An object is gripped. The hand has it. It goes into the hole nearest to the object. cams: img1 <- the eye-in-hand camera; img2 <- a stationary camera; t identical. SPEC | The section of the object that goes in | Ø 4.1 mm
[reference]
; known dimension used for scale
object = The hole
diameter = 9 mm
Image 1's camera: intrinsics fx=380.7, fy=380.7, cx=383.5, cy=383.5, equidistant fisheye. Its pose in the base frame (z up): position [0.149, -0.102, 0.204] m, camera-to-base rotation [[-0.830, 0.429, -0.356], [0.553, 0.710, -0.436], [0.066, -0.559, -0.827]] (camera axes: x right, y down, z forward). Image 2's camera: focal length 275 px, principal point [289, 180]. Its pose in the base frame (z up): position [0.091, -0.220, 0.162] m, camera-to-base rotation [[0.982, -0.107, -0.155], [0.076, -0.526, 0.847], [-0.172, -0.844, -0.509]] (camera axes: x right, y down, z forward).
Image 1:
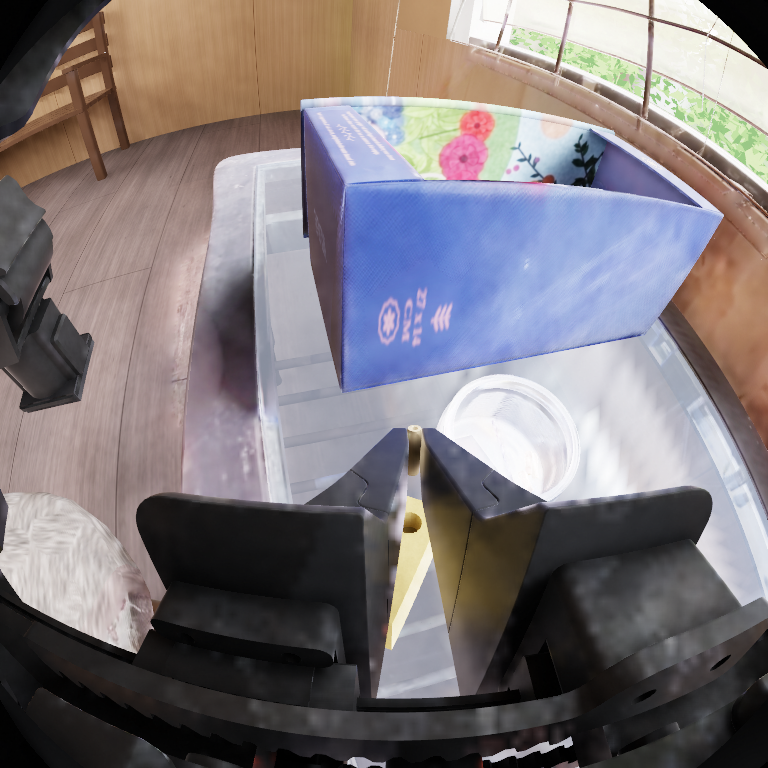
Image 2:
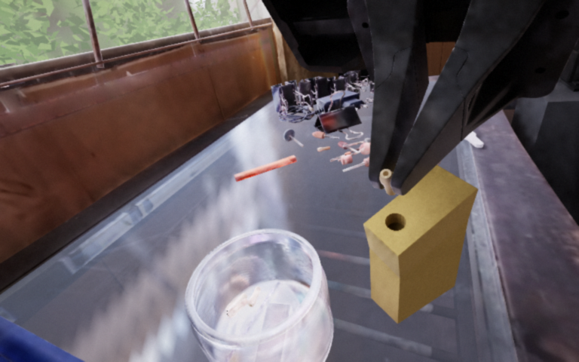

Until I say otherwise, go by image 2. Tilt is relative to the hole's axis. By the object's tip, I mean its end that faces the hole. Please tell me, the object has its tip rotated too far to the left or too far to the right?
Too far to the right.
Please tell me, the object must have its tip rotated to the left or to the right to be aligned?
To the left.
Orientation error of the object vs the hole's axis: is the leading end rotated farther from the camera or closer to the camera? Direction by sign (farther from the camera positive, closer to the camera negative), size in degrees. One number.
10.2
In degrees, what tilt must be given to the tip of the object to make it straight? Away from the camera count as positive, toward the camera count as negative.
-10.2°
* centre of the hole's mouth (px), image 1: [408, 522]
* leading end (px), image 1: [412, 472]
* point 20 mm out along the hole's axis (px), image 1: [411, 486]
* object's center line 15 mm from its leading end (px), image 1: [414, 429]
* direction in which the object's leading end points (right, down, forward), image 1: [0.00, 0.92, 0.39]
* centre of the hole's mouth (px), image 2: [395, 221]
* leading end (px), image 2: [391, 191]
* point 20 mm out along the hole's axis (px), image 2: [393, 198]
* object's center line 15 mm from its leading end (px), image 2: [386, 174]
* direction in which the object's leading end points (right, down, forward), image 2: [0.43, 0.43, 0.79]
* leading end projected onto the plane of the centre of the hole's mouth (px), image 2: [394, 222]
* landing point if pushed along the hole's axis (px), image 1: [409, 521]
